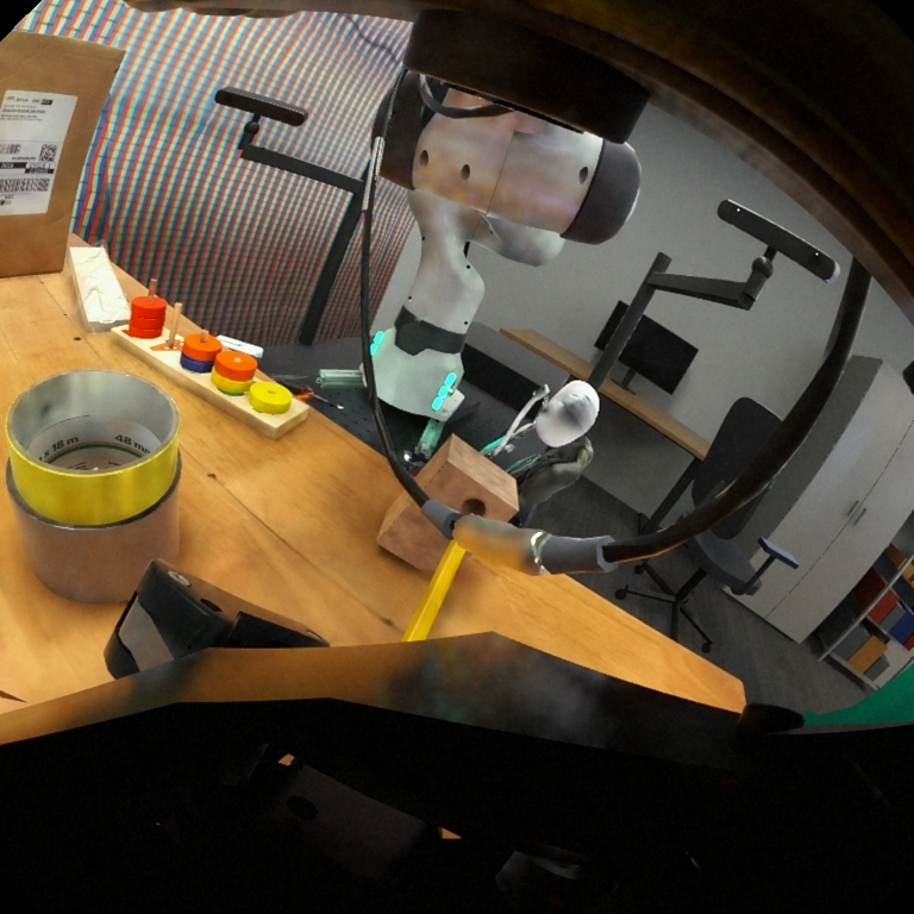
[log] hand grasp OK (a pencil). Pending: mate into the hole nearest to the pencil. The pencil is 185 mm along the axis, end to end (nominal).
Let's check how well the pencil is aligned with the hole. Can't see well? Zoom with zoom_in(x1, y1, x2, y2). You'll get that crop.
zoom_in(410, 450, 530, 570)
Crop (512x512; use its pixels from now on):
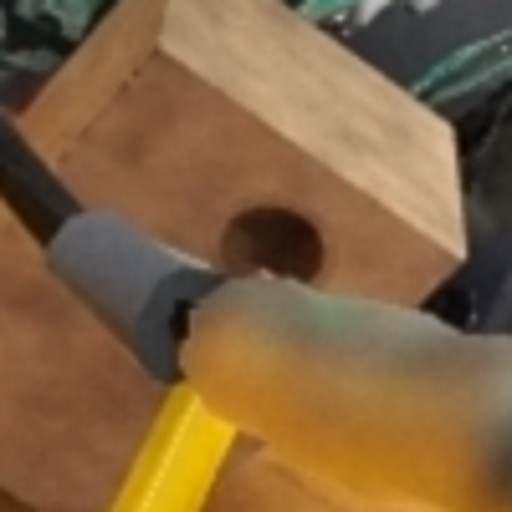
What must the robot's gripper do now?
Swing the pencil's rear end 15° to the right and 9° toward the viewer, pivoting on its leading end. Move the pencil 3.9 mm toward the viewer. Then guide it straight in.
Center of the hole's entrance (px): [272, 249]
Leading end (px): [263, 279]
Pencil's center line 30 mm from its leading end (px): [185, 443]
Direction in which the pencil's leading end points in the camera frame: [0.32, -0.55, 0.77]
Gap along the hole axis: 1.1 mm
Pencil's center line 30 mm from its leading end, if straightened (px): [253, 424]
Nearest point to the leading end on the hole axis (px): [272, 254]
